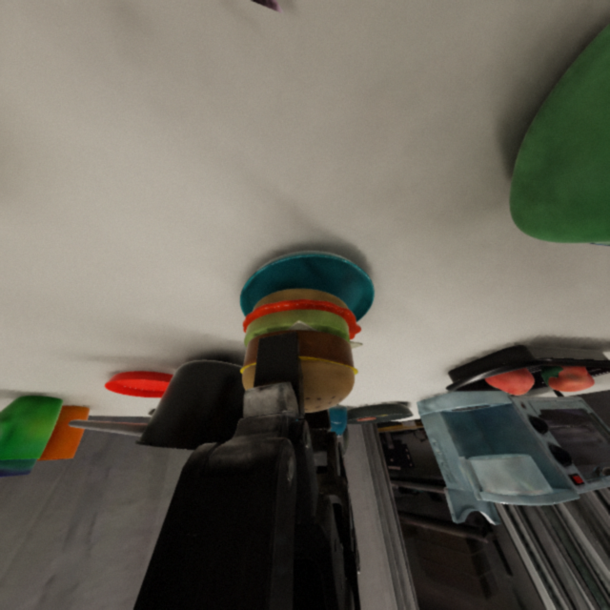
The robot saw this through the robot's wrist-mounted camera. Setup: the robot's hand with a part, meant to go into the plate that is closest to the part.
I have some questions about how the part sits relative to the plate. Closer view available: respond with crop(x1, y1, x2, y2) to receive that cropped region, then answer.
crop(110, 130, 410, 430)
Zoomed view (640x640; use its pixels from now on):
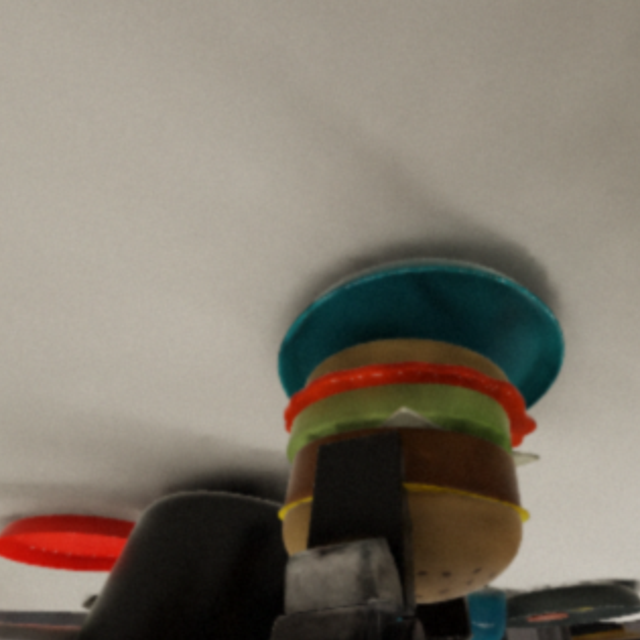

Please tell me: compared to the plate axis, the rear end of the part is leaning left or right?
Left

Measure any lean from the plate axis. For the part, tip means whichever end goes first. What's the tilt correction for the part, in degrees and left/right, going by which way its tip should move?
5.4° left

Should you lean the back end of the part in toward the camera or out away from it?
toward

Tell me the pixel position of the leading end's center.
x=411, y=396

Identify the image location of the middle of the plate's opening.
x=423, y=381

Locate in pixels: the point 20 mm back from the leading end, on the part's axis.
x=409, y=450

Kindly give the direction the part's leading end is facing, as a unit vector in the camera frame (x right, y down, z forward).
[0.02, -0.84, 0.54]

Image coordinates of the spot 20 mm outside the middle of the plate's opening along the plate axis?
x=427, y=430

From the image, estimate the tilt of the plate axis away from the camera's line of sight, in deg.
53.4

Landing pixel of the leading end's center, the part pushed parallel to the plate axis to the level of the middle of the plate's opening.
x=410, y=384

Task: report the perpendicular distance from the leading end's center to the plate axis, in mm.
5
